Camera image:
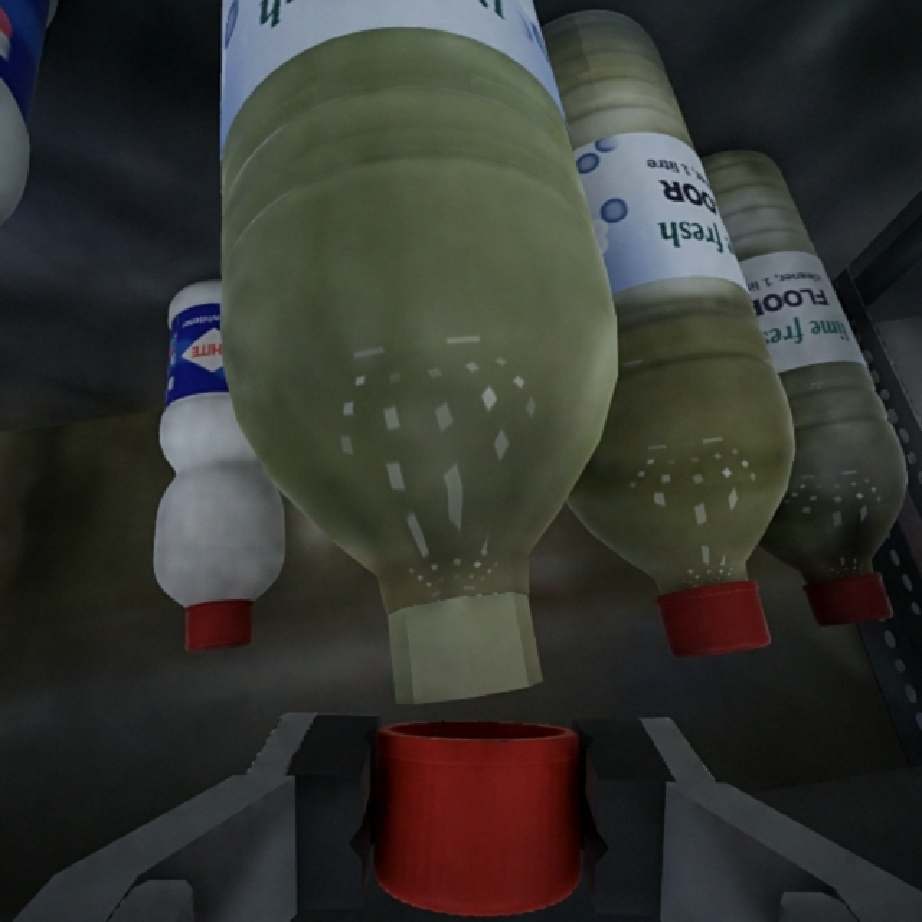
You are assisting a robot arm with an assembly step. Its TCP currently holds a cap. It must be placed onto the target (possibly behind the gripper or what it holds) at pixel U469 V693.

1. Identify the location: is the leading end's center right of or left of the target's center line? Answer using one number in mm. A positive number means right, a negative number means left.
0.5
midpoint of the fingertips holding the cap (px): [476, 753]
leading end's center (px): [476, 729]
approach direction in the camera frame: [-0.14, -0.93, 0.34]
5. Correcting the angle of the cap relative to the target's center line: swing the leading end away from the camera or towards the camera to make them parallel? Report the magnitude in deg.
1° towards
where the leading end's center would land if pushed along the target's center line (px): [472, 695]
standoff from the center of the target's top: 4.8 mm
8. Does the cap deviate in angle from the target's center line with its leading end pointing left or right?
right
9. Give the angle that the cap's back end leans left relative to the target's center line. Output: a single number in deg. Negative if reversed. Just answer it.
9
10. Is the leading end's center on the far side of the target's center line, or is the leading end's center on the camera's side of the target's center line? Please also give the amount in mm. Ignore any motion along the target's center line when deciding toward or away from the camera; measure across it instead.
Can't tell exactly from this view: probably between 25.0 mm to the camera's side and 6.0 mm to the camera's side. I'd look again from closer, or from another side.
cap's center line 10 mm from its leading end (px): [476, 804]
